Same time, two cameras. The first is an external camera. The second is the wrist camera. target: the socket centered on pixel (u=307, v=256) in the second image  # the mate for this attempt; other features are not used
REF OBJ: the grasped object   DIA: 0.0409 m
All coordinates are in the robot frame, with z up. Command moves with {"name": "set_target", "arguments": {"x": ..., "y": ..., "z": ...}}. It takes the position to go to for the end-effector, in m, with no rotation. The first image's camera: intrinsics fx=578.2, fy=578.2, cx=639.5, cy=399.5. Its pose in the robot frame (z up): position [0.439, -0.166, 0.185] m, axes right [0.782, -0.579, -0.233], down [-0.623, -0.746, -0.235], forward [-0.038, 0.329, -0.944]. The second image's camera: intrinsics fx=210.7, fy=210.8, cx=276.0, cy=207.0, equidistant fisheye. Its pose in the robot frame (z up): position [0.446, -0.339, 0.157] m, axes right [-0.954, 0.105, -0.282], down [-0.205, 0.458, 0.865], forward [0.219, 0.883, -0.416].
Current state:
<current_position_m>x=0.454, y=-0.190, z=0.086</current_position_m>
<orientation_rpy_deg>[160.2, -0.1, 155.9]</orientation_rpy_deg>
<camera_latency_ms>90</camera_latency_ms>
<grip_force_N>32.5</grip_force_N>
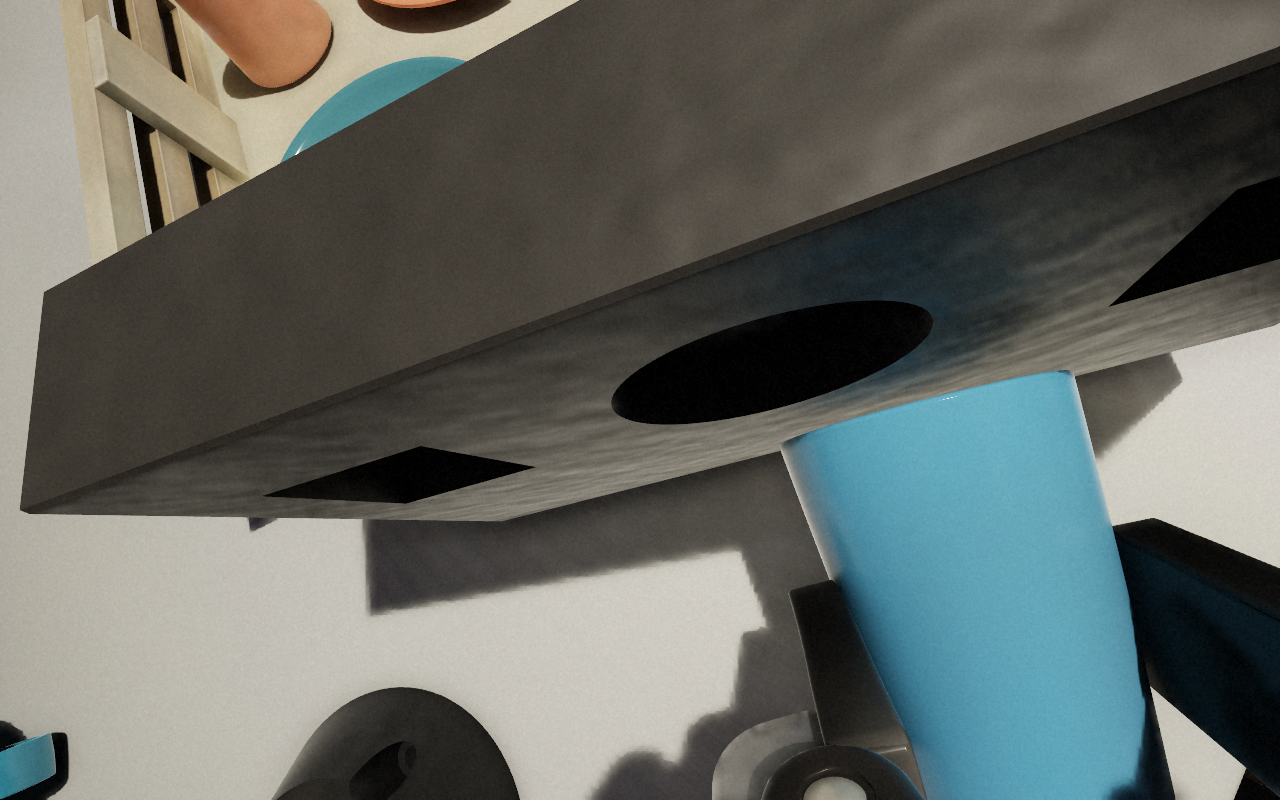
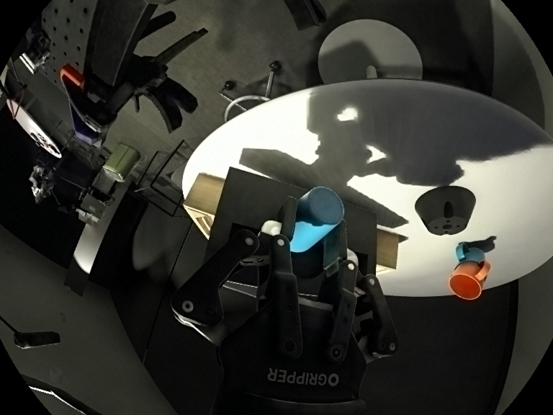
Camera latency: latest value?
90 ms
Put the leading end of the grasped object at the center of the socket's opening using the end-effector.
{"name": "set_target", "arguments": {"x": 0.438, "y": -0.176, "z": 0.104}}
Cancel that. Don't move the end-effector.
{"name": "set_target", "arguments": {"x": 0.454, "y": -0.190, "z": 0.086}}
